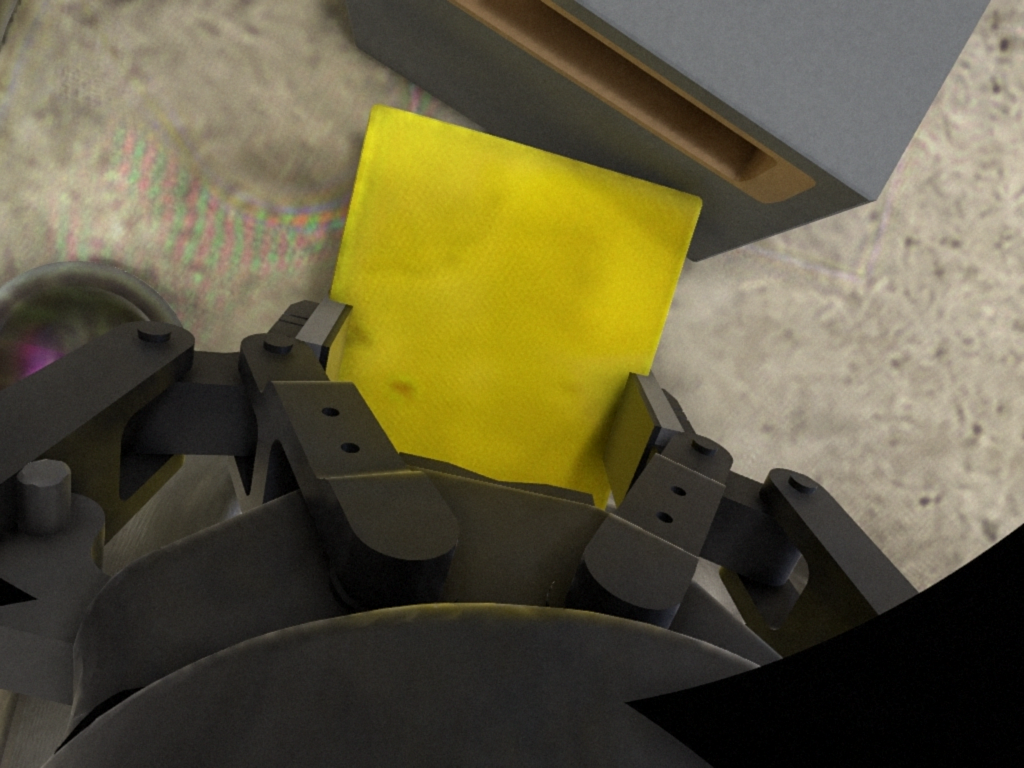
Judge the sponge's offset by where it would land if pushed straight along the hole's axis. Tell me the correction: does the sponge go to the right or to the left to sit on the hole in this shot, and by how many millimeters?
To the right, 1.1 millimeters

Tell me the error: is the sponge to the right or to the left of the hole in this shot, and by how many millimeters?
To the left, 1.1 millimeters

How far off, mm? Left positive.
1.1 mm

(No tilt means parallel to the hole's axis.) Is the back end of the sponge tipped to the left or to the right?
right

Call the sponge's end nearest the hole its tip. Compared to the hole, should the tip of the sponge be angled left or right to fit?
Right.

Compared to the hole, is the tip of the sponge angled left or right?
Left.

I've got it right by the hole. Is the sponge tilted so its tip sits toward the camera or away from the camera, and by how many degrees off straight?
Tip toward the camera, 14.0°

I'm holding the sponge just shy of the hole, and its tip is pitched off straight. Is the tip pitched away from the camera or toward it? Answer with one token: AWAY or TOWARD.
TOWARD

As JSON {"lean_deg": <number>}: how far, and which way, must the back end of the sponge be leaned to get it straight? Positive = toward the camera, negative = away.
{"lean_deg": 14.0}

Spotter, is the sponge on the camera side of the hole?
No

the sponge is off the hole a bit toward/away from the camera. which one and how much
away, 21.0 mm
